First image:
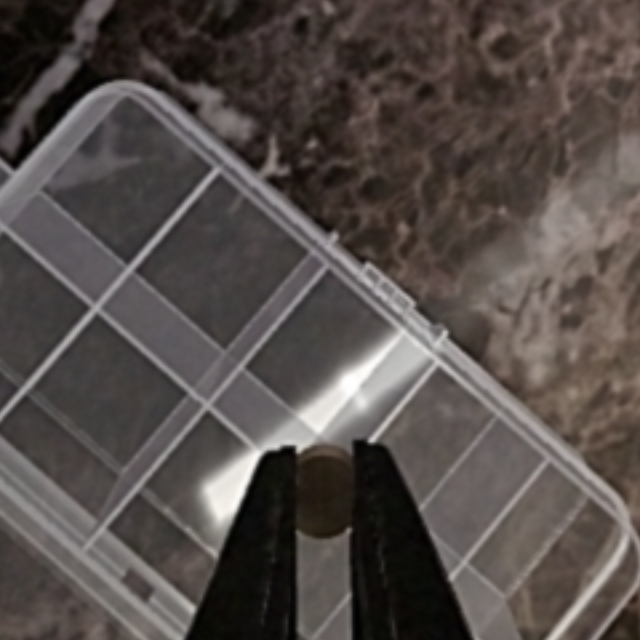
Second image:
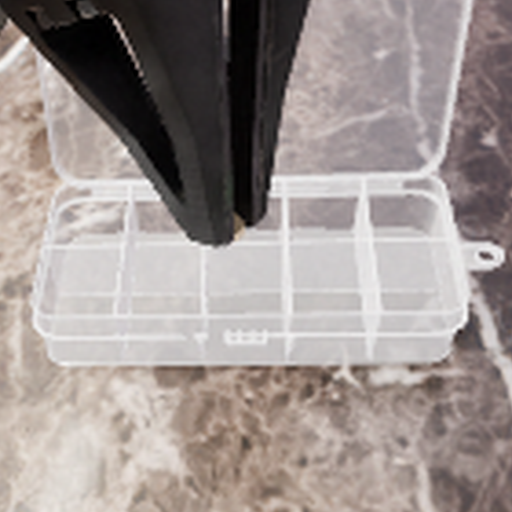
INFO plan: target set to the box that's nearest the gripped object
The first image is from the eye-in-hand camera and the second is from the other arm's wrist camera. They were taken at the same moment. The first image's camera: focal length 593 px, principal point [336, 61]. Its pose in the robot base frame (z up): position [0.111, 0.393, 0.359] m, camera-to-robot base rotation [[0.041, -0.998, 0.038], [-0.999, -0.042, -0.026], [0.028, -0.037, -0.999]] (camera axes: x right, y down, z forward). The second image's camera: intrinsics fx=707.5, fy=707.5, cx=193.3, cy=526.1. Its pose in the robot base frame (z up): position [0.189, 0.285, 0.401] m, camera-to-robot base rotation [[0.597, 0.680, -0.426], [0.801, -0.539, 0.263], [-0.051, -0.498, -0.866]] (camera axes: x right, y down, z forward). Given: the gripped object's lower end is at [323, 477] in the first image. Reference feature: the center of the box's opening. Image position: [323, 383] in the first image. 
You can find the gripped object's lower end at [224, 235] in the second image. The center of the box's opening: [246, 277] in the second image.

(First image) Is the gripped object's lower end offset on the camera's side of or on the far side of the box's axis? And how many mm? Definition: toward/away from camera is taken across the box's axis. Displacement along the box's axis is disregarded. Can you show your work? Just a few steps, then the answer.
The first image: leading end at [323, 477], box at [323, 383]
The second image: leading end at [224, 235], box at [246, 277]
Let g be the gap along the axis, d the offset away from the first image's camera, and s the offset to the right in the first image
s ≈ -0.2 mm
In the first image it looks 12.7 mm out along the axis: 0.44 g + 0.9 d = 12.7
In the second image it looks 11.6 mm out along the axis: 0.76 g + 0.48 d - 0.44 s = 11.6
Solving: g = 9.0 mm, d = 9.7 mm
Answer: 9.7 mm to the far side
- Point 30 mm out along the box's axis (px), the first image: [324, 511]
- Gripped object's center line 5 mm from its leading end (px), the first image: [323, 500]
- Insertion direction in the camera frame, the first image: [-0.03, 0.04, 1.00]
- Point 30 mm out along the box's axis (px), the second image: [247, 183]
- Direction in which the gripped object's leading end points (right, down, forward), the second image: [0.05, 0.49, 0.87]
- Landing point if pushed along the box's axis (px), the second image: [224, 260]
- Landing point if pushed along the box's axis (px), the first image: [322, 442]
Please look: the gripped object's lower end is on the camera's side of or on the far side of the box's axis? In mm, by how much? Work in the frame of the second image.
7.5 mm to the far side
